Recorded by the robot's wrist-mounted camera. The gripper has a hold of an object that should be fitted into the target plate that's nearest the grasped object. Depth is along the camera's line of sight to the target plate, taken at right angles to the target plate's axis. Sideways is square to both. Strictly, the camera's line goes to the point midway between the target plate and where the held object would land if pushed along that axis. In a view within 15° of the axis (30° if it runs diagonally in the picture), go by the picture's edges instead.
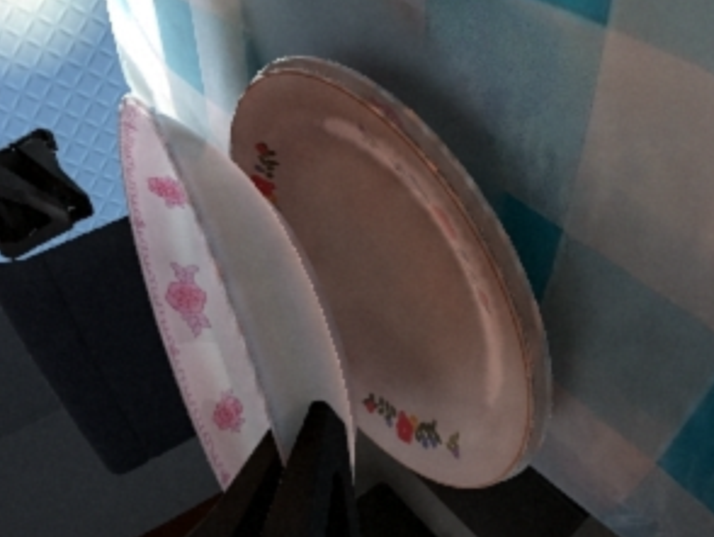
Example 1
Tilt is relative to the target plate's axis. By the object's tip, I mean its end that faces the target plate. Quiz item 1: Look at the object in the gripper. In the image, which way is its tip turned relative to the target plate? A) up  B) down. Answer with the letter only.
B
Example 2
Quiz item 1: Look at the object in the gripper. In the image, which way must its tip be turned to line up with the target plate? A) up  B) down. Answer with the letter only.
A
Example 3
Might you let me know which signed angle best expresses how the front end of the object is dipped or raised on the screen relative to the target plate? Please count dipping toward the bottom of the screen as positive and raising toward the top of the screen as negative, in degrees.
+10°
